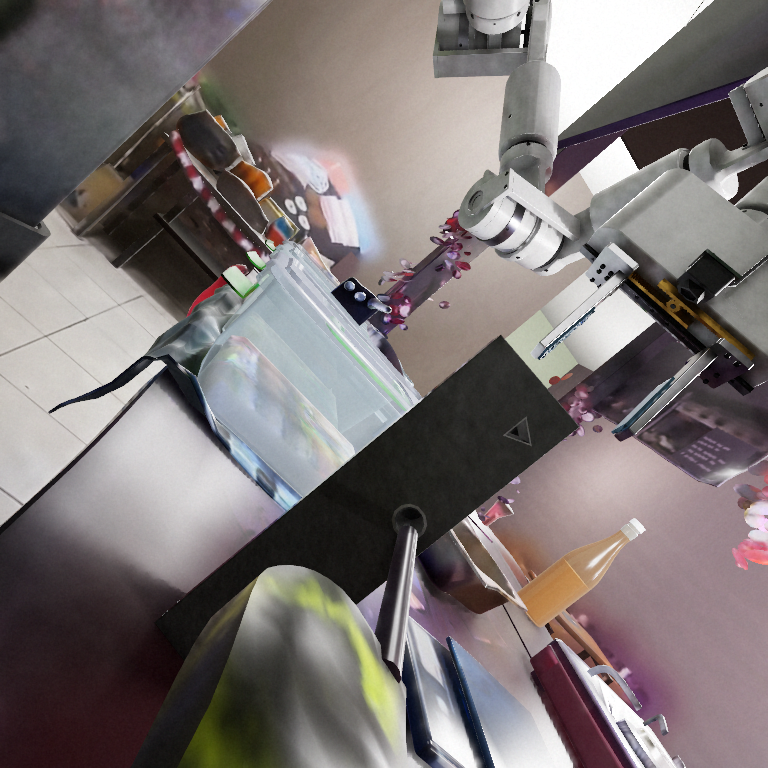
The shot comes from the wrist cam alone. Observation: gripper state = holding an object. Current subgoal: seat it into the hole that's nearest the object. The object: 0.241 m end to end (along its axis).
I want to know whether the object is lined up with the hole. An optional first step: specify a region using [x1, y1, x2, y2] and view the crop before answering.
[360, 480, 460, 580]
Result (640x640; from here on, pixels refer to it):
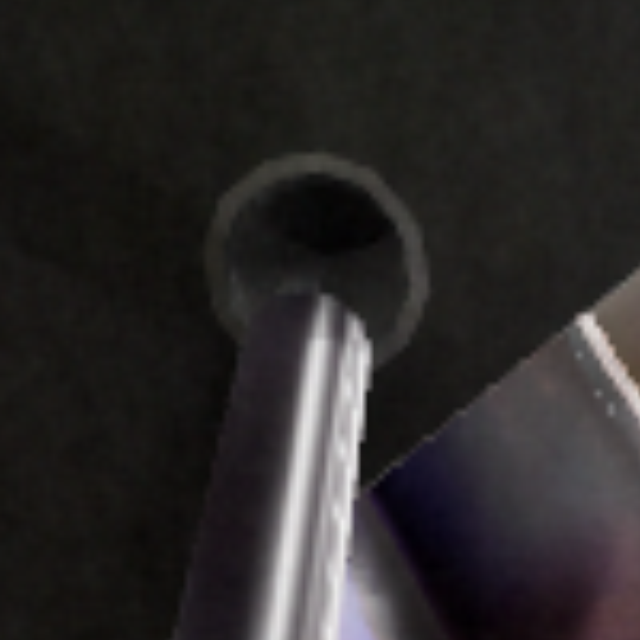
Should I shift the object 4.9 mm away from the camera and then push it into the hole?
No. That move goes the wrong way. Swing the object's rear end 3° towards the camera, pivoting on its leading end. Shift the object 4.9 mm towards the camera. Then push it straight in.
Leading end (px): [305, 350]
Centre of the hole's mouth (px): [315, 269]
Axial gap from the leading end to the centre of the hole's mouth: 1.1 mm
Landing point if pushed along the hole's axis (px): [306, 345]
